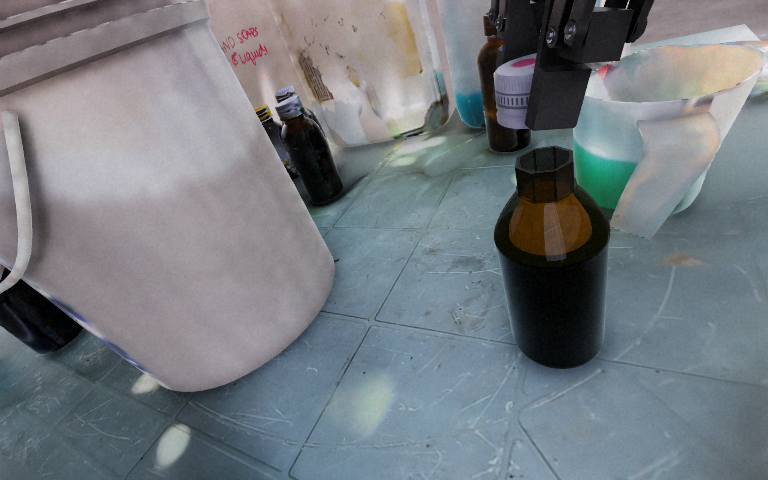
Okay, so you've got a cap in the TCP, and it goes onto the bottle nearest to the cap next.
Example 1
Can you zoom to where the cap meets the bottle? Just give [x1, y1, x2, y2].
[440, 30, 620, 210]
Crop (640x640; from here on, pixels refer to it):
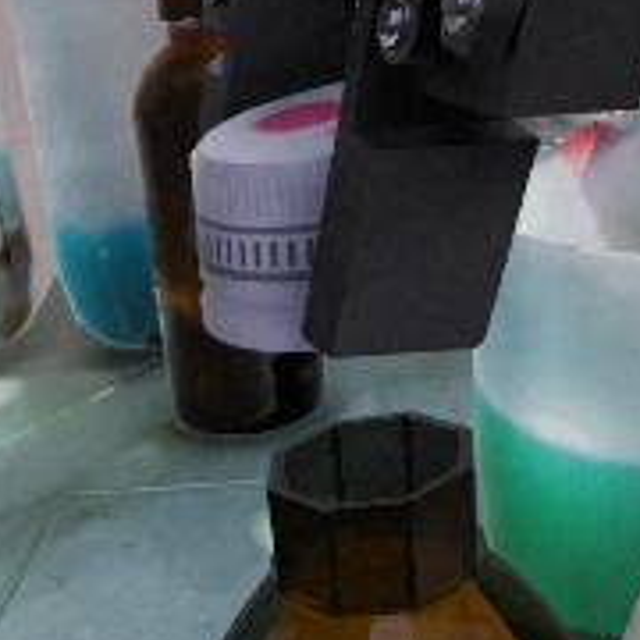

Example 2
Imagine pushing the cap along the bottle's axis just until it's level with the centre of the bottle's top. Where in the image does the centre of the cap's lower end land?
(355, 463)

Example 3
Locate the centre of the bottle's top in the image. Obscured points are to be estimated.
(369, 458)

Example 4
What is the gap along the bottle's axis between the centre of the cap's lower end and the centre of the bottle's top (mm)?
20.5 mm

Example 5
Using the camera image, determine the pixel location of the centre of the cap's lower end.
(342, 295)

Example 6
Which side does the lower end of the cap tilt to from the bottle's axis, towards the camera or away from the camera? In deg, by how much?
towards, 1 degree

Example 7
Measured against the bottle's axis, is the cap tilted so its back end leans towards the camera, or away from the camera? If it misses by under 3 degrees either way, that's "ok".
ok

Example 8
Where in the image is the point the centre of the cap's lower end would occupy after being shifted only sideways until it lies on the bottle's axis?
(357, 290)

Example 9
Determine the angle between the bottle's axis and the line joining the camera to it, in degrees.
62 degrees

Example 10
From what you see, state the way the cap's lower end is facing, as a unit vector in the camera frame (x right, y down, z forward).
[0.27, 0.79, 0.56]

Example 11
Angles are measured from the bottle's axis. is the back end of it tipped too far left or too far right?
right

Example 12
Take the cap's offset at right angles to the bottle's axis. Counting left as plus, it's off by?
1.5 mm

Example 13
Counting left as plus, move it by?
-1.5 mm
